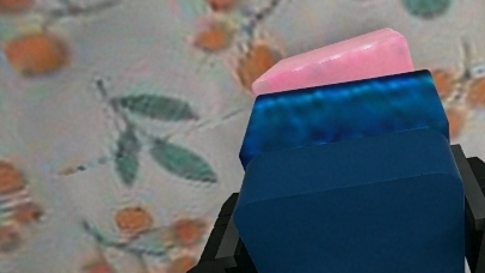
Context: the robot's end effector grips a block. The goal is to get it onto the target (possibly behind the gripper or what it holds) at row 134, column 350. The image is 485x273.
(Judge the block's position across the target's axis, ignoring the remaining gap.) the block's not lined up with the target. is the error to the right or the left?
to the right
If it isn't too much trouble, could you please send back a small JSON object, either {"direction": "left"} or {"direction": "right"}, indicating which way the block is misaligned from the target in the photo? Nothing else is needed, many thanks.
{"direction": "right"}
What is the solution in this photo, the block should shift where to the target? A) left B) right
A
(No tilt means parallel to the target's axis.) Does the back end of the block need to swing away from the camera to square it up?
No
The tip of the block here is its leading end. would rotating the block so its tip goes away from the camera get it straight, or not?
yes
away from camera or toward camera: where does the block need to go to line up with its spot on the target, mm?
away from camera, 0.9 mm
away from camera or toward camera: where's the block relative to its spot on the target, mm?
toward camera, 0.9 mm
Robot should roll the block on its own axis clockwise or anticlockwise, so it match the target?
anticlockwise
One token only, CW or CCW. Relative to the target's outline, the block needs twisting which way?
CCW
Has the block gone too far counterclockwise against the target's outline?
No
